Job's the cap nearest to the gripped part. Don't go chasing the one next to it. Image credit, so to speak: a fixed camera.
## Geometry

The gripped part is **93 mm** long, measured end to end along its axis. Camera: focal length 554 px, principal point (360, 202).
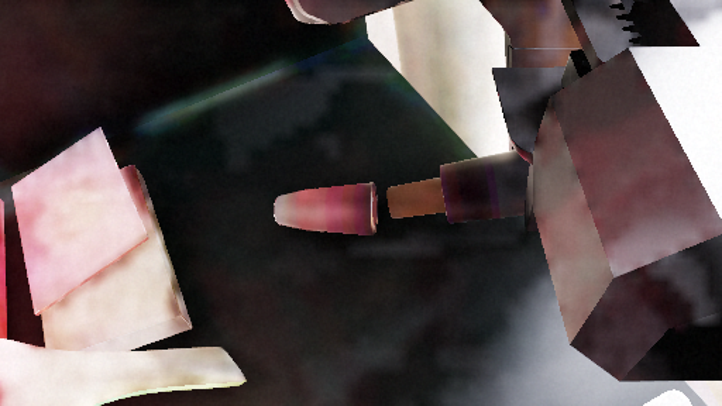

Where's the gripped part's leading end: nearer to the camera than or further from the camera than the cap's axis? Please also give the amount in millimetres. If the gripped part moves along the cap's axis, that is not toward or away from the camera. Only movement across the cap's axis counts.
Unclear from this view: somewhere between 5.0 mm nearer and 11.0 mm further. I'd look again from closer, or from another side.

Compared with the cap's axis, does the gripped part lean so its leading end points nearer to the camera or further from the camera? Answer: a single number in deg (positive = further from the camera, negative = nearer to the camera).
1
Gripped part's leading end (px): (389, 203)
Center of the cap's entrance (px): (374, 208)
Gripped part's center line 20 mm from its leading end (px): (446, 194)
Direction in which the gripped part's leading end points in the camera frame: [-0.97, 0.16, 0.17]
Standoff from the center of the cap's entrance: 5.2 mm
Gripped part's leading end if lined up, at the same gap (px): (389, 208)
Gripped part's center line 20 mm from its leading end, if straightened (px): (446, 202)
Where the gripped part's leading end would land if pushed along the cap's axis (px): (375, 203)
